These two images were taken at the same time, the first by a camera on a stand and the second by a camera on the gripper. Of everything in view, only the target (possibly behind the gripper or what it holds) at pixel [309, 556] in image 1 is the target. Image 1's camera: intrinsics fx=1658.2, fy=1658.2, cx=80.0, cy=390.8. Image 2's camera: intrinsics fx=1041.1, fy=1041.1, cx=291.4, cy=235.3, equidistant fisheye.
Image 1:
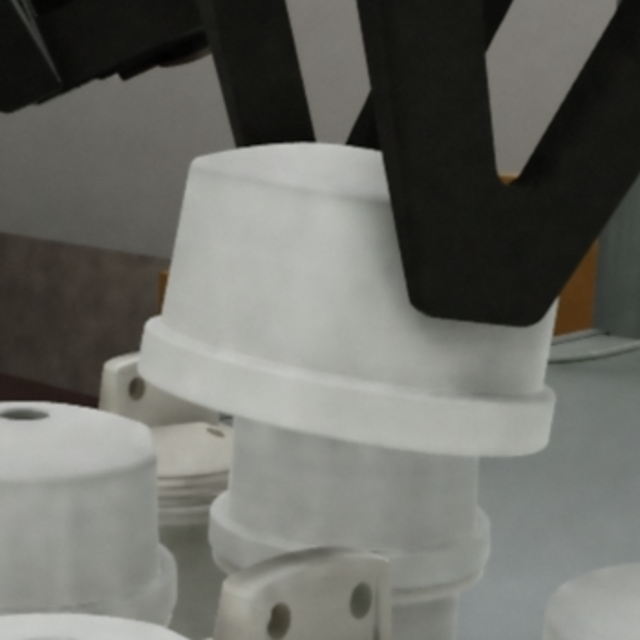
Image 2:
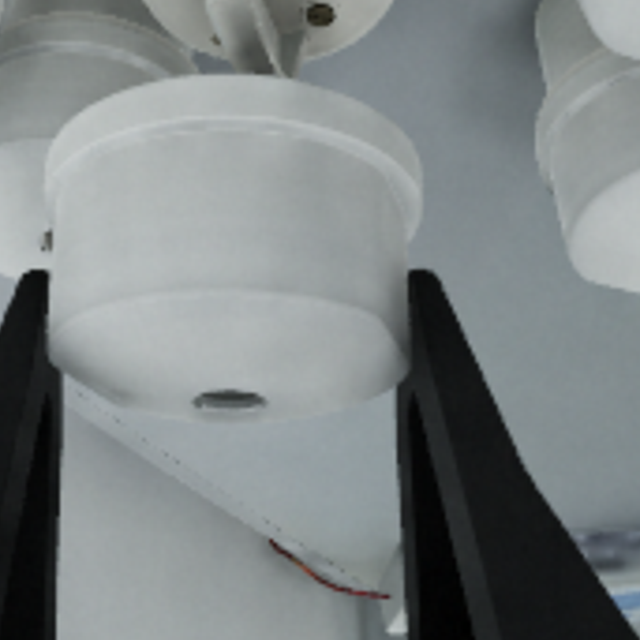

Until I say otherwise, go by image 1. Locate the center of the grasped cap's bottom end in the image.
(338,404)
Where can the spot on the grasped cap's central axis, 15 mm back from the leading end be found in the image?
(360,284)
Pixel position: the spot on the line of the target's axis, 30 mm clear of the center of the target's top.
(318,324)
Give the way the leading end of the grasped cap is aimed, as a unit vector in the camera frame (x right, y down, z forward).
[-0.15, 0.97, 0.18]
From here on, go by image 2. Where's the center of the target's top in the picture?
(251,64)
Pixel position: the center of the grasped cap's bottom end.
(233,181)
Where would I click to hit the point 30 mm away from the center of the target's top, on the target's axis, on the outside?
(247,230)
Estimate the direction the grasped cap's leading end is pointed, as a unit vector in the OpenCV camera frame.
[-0.01, -0.89, 0.45]
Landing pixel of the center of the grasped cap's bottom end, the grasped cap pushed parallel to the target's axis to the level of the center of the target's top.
(237,74)
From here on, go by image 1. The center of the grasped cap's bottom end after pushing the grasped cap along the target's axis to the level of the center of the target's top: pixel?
(331,560)
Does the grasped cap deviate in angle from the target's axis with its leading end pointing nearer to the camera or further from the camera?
nearer
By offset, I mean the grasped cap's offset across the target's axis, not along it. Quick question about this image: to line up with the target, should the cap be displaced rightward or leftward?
It should be displaced leftward.
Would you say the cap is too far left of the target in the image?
No
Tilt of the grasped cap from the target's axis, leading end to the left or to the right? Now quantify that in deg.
8 degrees left
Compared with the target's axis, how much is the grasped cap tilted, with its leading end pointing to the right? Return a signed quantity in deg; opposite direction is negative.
-8
